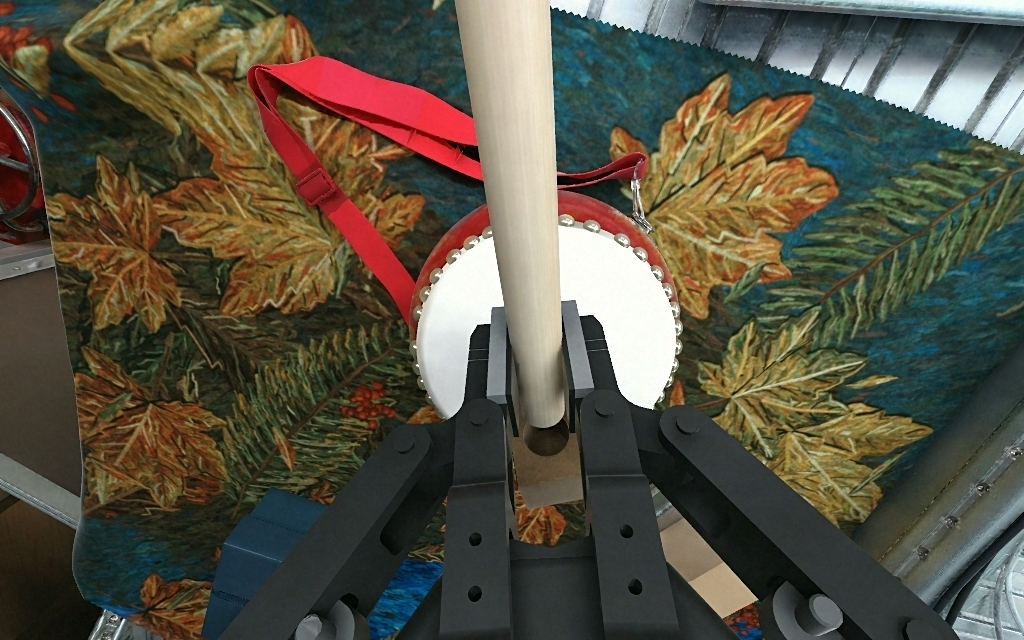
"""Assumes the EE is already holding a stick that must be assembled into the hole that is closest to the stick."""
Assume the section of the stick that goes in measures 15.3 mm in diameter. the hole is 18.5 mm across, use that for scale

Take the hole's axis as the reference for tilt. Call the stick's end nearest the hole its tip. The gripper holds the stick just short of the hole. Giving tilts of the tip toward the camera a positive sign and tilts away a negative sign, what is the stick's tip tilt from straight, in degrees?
+14°
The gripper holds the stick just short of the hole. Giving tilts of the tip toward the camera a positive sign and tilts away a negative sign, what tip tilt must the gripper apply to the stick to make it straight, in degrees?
-14°
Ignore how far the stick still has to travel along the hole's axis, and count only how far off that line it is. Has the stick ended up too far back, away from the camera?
No
